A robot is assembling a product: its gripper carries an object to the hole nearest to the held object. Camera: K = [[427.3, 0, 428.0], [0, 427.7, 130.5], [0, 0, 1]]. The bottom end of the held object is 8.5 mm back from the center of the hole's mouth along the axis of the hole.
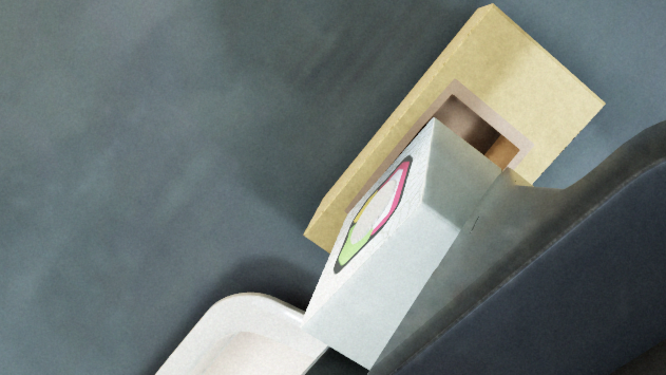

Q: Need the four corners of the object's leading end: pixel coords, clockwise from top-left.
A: [434, 115], [501, 167], [409, 257], [346, 215]
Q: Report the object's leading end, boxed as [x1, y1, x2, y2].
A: [346, 115, 501, 257]
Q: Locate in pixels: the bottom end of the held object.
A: [421, 192]
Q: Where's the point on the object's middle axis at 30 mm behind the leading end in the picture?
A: [407, 275]
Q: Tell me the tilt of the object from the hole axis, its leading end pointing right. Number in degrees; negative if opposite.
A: 6.8
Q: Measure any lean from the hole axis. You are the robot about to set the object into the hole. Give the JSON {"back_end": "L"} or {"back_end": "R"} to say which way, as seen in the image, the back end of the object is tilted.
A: {"back_end": "L"}
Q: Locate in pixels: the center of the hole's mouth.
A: [438, 178]
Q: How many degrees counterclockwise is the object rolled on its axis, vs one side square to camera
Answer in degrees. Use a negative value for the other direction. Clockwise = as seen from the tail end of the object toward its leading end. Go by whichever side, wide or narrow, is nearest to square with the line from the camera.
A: -29.9
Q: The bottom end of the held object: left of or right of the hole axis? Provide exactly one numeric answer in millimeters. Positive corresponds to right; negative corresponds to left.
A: -5
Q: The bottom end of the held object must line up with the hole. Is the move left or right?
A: Right
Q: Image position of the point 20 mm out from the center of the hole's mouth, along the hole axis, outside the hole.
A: [442, 207]
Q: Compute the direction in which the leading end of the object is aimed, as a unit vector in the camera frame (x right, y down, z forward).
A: [0.07, -0.40, 0.91]
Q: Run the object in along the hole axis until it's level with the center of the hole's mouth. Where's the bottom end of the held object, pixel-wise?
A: [420, 180]
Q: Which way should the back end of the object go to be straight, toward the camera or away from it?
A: Toward the camera, by 10.0°.
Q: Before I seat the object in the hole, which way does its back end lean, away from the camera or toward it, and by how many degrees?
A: Away from the camera, by 10.0 degrees.
